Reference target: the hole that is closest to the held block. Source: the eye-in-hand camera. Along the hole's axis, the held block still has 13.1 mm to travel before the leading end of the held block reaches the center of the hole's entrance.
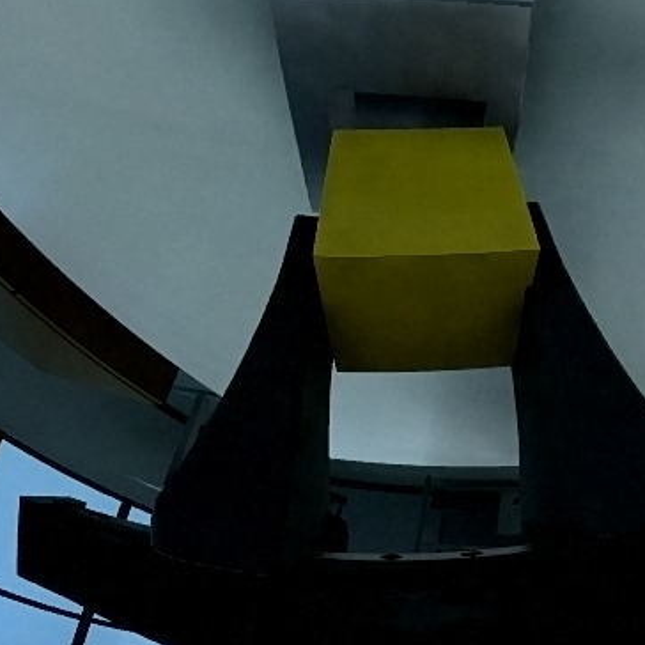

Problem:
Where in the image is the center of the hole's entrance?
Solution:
(406, 155)

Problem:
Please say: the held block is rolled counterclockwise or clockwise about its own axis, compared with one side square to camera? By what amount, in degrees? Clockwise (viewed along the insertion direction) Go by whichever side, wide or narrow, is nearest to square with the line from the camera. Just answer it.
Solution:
clockwise, 3°

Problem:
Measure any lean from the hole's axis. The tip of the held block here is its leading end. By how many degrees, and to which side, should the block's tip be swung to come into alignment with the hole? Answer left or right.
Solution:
9 degrees, right

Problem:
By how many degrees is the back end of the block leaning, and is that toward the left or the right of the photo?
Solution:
9°, toward the right.

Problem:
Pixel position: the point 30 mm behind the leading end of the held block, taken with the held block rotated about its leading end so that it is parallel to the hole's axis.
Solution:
(398, 294)

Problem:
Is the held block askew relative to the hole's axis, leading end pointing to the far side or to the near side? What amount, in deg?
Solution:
far side, 10°

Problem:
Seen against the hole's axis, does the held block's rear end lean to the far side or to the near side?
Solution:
near side

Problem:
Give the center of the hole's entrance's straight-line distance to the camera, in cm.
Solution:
14.4 cm

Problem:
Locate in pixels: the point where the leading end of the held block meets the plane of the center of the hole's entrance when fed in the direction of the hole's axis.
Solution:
(425, 158)
